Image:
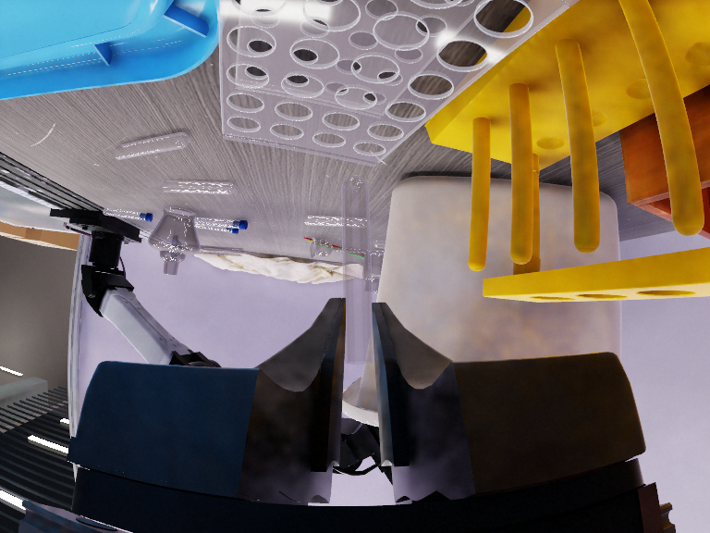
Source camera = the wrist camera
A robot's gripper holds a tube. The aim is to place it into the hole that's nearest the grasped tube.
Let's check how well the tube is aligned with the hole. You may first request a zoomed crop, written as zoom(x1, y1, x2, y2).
zoom(290, 110, 460, 280)
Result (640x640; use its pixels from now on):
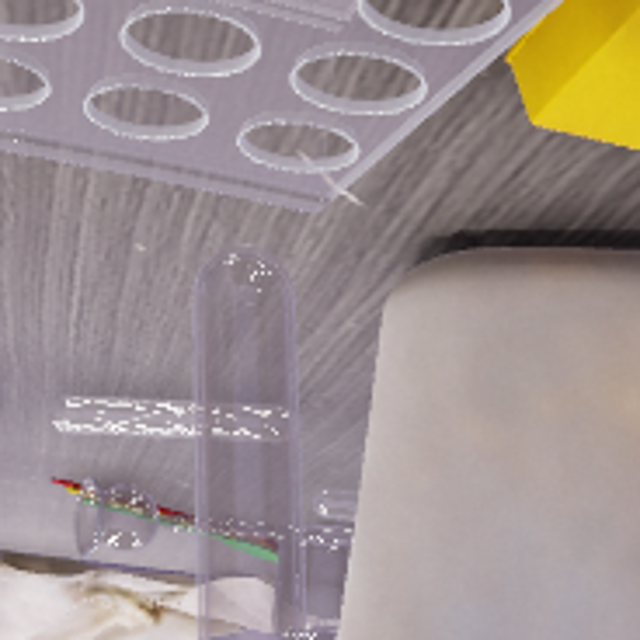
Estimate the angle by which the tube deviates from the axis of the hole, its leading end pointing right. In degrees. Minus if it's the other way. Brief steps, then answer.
Leading end at (242, 250)
30 mm back along its center line: (249, 504)
If it were straight, that would be at (215, 505)
The difference has a component of 33.7 px right
At about 9.1 px/mm, that's 33.7 / 9.1 = 3.7 mm
Its tail end leans asin(3.7 / 30) = 7° that way, so its leading end points left
So: -7
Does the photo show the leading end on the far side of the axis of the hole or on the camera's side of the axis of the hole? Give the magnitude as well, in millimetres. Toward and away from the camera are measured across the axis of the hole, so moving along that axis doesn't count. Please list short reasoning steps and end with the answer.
Leading end at (242, 250), hole at (298, 148)
Gap along the axis ≈ 13.8 mm
Pushed straight in, it lands at (254, 142)
Its miss has a component of 1.7 px towards the camera
Scale that way ≈ 3.43 px/mm
Offset = 1.7 / 3.43 = 0.5 mm
So: camera's side, 0.5 mm
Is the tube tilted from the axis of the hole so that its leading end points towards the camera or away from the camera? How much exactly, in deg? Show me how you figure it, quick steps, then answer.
If it were straight, the tube would be seen about 70° from end-on
It's seen about 67° from end-on
Its tail end leans 70 - 67 = 3° towards the camera, so its leading end points away from the camera
So: away, 3°
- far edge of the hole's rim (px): (294, 171)
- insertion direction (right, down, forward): [0.10, -0.99, 0.10]
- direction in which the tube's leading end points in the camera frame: [-0.02, -0.99, 0.15]
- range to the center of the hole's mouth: 16.7 cm
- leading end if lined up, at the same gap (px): (287, 256)
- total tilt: 8°
